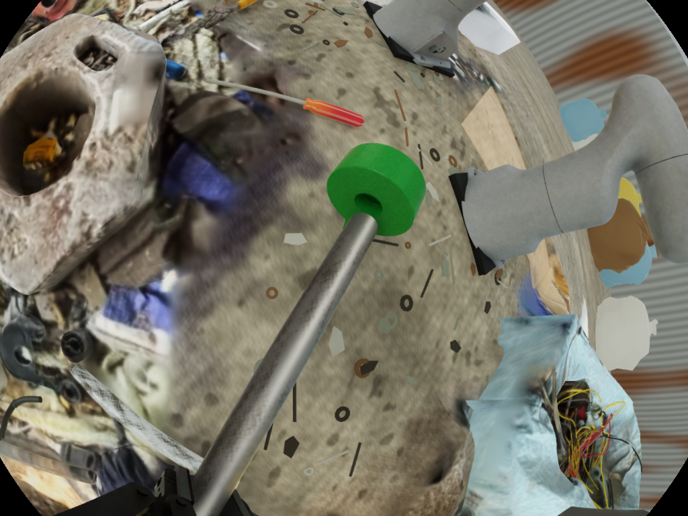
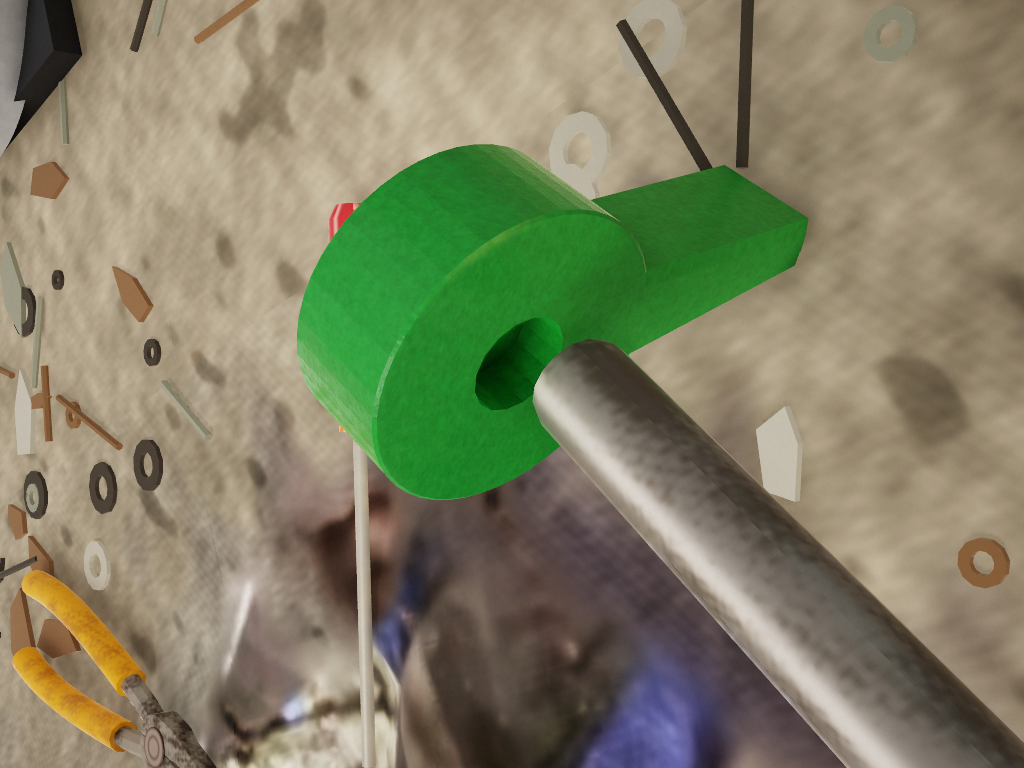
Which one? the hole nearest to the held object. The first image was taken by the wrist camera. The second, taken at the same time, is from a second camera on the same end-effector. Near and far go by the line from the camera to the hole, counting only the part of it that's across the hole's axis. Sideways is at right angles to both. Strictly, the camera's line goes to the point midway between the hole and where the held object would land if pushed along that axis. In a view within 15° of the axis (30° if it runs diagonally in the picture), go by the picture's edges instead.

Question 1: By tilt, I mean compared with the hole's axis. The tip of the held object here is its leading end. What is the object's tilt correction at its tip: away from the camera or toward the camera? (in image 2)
The tip needs 3.6° toward the camera.

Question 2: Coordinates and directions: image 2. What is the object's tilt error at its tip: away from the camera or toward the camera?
The tip is off by 3.6° away from the camera.

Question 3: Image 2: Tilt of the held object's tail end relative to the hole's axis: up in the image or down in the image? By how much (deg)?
Down, 4.3°

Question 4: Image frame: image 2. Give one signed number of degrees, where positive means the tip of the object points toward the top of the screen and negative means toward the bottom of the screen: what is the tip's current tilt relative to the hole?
4.3
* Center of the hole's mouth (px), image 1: (368, 204)
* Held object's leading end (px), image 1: (365, 222)
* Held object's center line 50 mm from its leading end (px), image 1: (333, 276)
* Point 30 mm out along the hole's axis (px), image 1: (350, 234)
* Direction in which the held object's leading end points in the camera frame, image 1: [0.43, -0.74, 0.51]
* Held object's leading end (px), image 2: (574, 379)
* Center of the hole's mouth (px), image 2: (519, 364)
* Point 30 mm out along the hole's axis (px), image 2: (614, 449)
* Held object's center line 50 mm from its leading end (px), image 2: (735, 547)
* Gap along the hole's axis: 1.36 cm
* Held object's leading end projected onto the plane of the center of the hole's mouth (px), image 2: (532, 343)
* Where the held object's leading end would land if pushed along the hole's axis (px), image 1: (372, 209)
